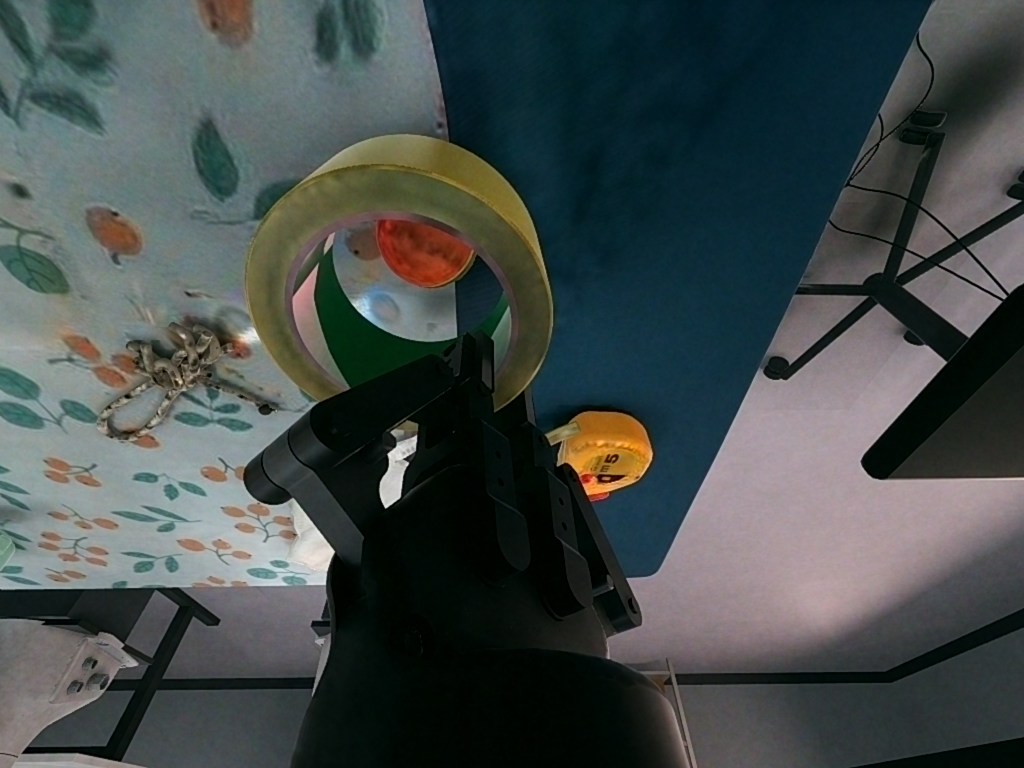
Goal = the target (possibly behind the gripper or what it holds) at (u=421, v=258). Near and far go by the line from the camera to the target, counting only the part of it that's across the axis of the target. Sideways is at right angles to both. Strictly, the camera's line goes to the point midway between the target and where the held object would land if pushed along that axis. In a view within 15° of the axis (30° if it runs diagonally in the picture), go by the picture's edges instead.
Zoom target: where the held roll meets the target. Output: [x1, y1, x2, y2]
[210, 50, 590, 430]
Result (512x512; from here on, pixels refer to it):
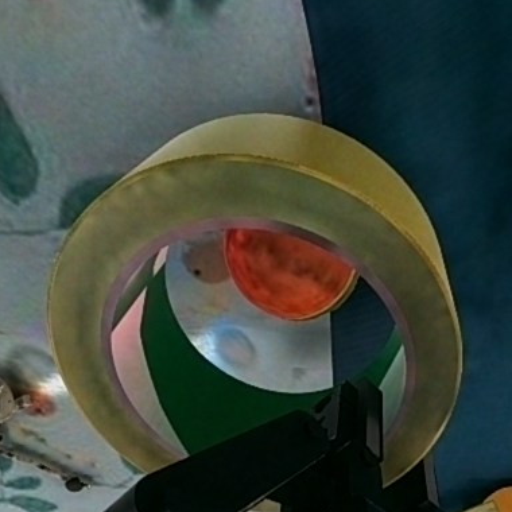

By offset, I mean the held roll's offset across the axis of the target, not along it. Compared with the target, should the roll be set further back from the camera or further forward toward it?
Further forward

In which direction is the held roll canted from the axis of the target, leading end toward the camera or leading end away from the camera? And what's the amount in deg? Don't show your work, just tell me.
4.5° away

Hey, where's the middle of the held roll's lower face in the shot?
[285, 296]

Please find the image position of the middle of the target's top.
[284, 281]

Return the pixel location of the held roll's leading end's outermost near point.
[336, 129]

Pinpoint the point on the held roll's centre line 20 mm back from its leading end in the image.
[277, 325]

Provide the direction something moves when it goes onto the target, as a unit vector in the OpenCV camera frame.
[-0.01, -0.68, 0.73]

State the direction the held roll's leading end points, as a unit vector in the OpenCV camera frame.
[-0.04, -0.63, 0.78]

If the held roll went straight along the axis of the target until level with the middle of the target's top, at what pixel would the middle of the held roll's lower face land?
[287, 287]
